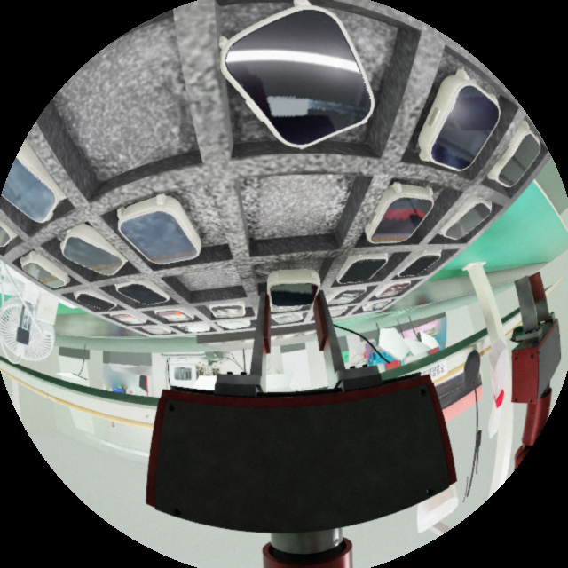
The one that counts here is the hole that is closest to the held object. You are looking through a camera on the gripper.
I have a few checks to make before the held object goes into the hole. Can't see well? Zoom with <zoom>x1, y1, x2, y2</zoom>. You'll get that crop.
<zoom>220, 170, 390, 340</zoom>
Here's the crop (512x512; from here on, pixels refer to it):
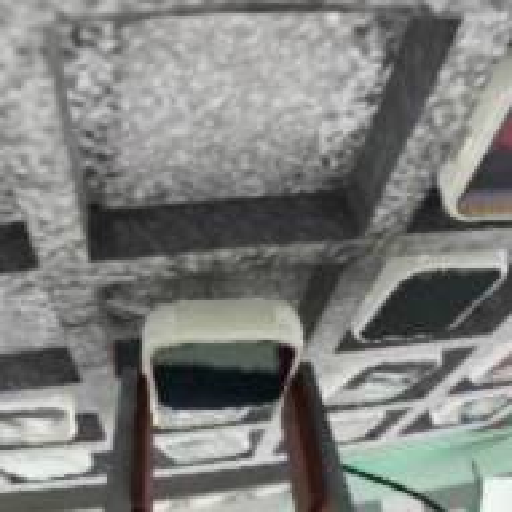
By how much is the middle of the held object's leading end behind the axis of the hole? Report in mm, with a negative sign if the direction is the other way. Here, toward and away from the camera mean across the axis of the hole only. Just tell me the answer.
0.4
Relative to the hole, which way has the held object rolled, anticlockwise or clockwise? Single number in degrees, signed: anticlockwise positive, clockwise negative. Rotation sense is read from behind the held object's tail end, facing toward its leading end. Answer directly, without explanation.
2
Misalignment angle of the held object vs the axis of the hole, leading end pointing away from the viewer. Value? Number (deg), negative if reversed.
3
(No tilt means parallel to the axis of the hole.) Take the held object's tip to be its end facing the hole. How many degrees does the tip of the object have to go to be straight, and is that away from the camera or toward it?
3°, toward the camera
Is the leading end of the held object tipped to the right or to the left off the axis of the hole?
Right
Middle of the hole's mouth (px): [216, 328]
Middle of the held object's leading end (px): [219, 337]
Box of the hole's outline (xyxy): [91, 260, 349, 379]
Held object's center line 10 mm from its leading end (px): [221, 372]
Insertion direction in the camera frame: [-0.13, -0.91, 0.40]
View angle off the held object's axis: 64 deg
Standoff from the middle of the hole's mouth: 2.6 mm
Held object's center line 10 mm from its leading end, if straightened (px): [225, 372]
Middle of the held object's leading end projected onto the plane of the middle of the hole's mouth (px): [217, 328]
